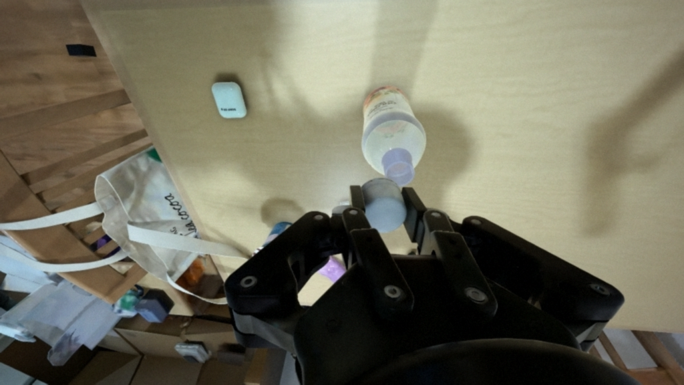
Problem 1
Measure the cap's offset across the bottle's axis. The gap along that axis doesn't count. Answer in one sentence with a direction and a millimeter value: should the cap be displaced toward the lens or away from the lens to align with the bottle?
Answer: It should be displaced 5.7 mm away from the lens.
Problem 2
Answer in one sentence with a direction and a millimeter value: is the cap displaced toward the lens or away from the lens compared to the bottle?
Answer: It is displaced 5.7 mm toward the lens.
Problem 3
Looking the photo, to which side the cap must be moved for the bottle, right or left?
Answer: Right
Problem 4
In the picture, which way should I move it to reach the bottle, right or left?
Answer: right
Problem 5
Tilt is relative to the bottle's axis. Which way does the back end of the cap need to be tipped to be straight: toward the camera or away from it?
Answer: The back end needs to be tipped away from the camera.
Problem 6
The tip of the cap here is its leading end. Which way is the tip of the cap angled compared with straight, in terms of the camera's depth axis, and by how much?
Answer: Away from the camera, 4°
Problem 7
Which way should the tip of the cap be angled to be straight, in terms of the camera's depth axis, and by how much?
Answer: Toward the camera, 4°
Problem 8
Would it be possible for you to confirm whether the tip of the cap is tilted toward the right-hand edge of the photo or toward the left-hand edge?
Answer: It is tilted toward the left-hand edge.
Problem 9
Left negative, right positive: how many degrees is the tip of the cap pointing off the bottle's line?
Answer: -6°
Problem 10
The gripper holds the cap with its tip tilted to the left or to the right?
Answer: The tip is tilted to the left.
